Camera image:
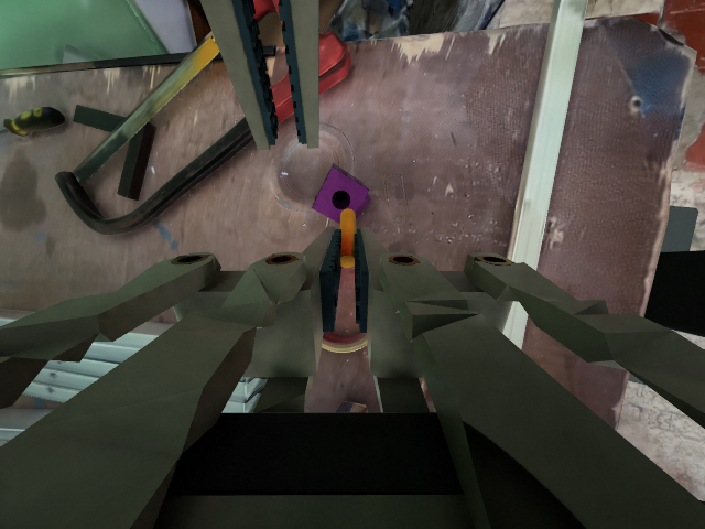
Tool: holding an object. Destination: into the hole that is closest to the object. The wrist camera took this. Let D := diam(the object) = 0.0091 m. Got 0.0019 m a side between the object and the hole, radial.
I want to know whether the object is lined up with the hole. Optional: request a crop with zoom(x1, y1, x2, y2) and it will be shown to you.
zoom(290, 140, 410, 260)
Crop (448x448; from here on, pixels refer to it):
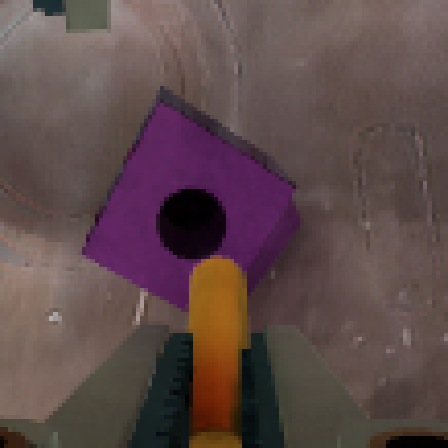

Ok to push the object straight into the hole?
Not yet. Tilt the object's rear end 4 degrees right and 15 degrees up in the image, pivoting on its leading end. Move the object 0.38 cm left and 0.43 cm up in the image. Then push it straight in.
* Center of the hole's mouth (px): (192, 224)
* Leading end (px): (218, 273)
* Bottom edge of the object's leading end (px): (218, 294)
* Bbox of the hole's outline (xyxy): [156, 187, 227, 259]
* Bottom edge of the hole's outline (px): (193, 260)
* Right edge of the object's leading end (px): (242, 273)
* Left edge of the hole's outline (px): (156, 225)
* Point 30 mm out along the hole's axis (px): (197, 268)

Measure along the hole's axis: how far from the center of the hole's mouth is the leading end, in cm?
Hard to tell when looking along the axis: about 0.70 to 2.30 cm. A side view would settle it.
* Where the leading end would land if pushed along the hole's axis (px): (213, 248)
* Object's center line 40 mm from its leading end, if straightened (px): (236, 363)
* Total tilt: 15 degrees
